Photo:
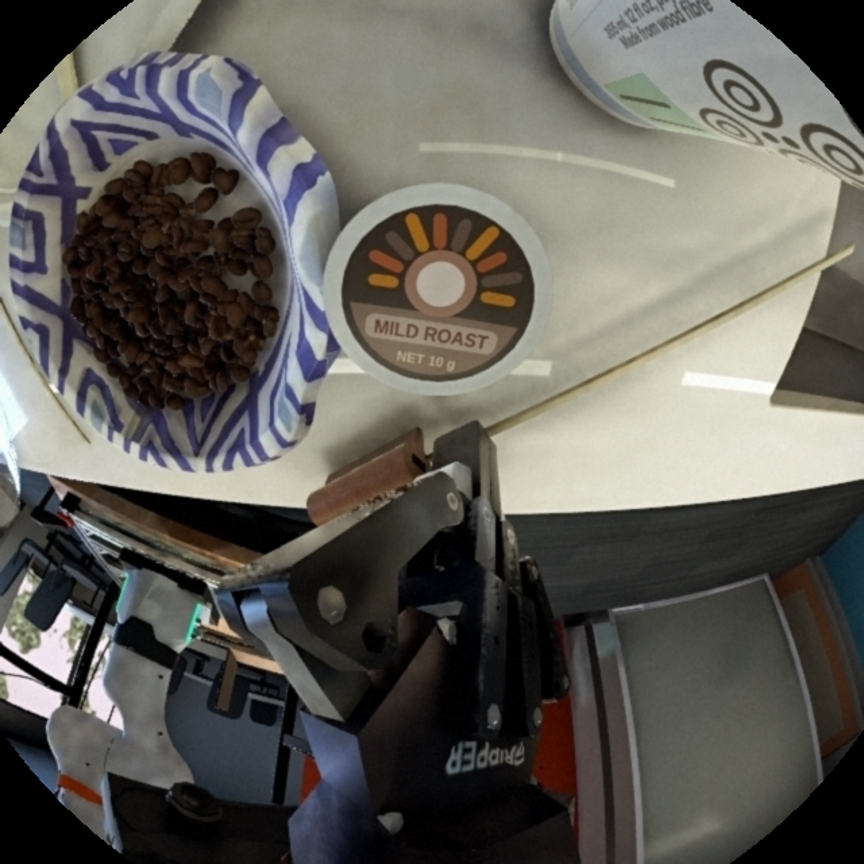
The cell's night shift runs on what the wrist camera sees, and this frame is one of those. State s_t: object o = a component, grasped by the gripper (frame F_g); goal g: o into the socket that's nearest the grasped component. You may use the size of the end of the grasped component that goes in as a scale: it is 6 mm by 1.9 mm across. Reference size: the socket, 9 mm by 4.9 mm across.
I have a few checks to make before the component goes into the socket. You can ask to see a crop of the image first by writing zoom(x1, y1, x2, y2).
zoom(370, 390, 510, 530)
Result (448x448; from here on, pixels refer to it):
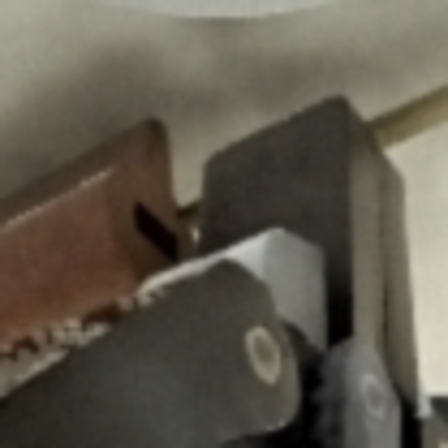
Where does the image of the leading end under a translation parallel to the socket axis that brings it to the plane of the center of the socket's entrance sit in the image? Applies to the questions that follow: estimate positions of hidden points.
(185, 221)
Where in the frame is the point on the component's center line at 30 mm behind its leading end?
(386, 128)
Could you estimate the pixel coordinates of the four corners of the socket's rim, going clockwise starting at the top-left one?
(136, 198), (178, 238), (177, 267), (133, 227)
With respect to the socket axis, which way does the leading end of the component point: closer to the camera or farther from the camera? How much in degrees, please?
Farther, 1°
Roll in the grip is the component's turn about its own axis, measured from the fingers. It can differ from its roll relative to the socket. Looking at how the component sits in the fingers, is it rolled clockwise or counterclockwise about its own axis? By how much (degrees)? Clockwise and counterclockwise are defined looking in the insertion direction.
Hard to tell from this view: somewhere between 3° clockwise and 41° counterclockwise. A closer look or another angle would help.
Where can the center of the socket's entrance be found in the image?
(157, 233)
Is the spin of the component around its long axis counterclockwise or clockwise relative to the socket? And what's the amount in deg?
Can't tell exactly from this view: somewhere between 9° counterclockwise and 53° counterclockwise. I'd look again from closer, or from another side.
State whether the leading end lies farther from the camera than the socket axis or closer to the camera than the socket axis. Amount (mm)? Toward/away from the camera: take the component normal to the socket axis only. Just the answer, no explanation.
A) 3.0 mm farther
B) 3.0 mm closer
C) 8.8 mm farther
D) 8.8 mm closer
C
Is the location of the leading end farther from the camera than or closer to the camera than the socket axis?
Farther
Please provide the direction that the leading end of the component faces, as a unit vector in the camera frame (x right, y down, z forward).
[-0.81, 0.41, 0.41]
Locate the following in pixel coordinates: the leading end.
(187, 221)
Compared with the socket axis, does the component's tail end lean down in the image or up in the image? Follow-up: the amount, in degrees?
Down, 1°
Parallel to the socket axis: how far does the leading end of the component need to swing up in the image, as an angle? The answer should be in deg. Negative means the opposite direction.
-1
